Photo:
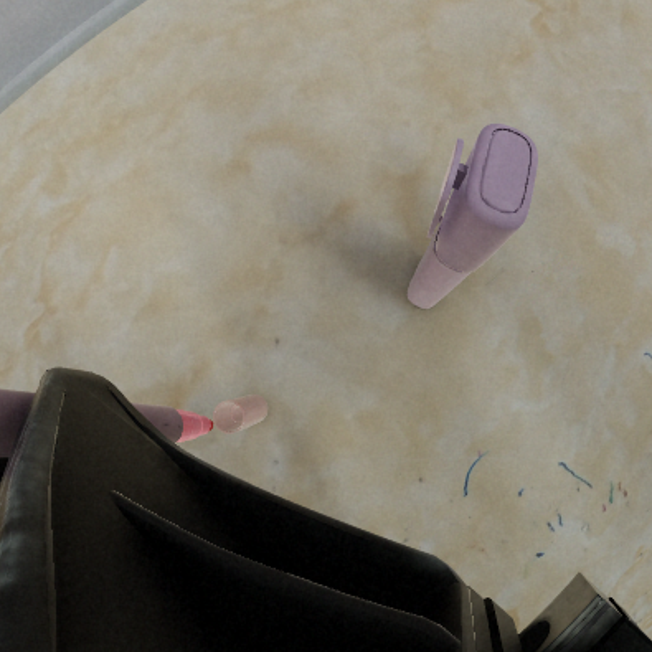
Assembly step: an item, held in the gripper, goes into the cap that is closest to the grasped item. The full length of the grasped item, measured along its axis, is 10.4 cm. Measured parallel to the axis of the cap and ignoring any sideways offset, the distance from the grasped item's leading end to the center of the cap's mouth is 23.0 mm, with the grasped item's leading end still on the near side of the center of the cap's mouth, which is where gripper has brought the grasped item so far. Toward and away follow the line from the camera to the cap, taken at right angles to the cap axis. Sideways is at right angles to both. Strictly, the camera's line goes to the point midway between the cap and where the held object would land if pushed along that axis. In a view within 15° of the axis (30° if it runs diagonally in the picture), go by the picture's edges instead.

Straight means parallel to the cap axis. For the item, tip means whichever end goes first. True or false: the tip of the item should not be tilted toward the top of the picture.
False

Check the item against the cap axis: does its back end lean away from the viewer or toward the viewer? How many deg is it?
6.6° away

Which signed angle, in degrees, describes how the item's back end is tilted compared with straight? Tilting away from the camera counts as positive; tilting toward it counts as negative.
+6.6°
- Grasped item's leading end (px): [210, 425]
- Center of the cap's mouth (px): [228, 417]
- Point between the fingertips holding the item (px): [19, 407]
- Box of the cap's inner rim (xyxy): [214, 402, 242, 431]
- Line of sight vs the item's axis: 27.0°
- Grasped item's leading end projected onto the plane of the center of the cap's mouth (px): [230, 418]
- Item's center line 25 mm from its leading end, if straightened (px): [180, 434]
